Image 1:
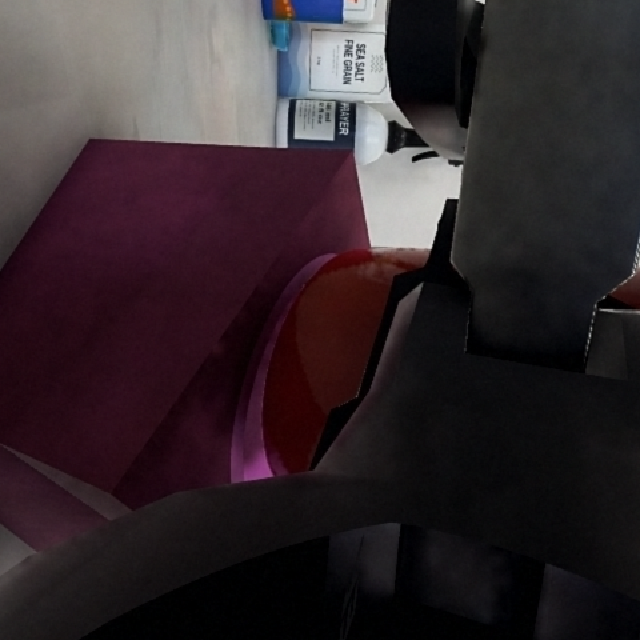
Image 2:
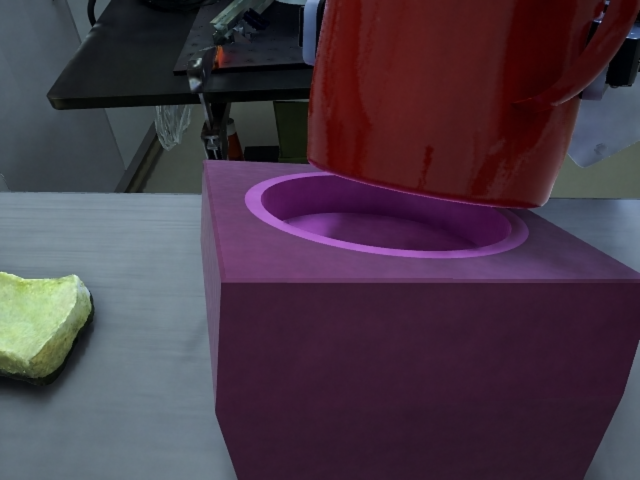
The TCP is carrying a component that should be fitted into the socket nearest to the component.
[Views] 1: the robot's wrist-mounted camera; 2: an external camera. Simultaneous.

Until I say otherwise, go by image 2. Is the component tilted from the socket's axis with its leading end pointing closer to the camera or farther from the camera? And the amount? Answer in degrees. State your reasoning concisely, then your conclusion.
If it were straight, the component would be seen about 77° from end-on
It's seen about 84° from end-on
Its tail end leans 84 - 77 = 7° farther from the camera, so its leading end points closer to the camera
Final answer: Closer, 7°
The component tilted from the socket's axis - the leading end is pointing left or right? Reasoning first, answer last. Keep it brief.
Leading end at (420, 183)
50 mm back along its center line: (453, 24)
If it were straight, that would be at (445, 21)
The difference has a component of 9.1 px right
At about 3.33 px/mm, that's 9.1 / 3.33 = 2.7 mm
Its tail end leans asin(2.7 / 50) = 3° that way, so its leading end points left
Final answer: Left
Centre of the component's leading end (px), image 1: (338, 370)
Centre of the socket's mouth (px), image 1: (316, 390)
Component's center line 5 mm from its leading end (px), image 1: (352, 374)
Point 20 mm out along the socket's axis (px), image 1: (371, 405)
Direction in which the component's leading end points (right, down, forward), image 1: [-0.84, -0.14, 0.52]
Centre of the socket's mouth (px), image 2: (383, 206)
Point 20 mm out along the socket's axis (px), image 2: (391, 146)
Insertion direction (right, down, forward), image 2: [-0.09, 0.94, 0.33]
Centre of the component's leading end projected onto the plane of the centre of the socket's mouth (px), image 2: (416, 210)
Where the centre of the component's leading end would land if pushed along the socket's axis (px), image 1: (313, 364)
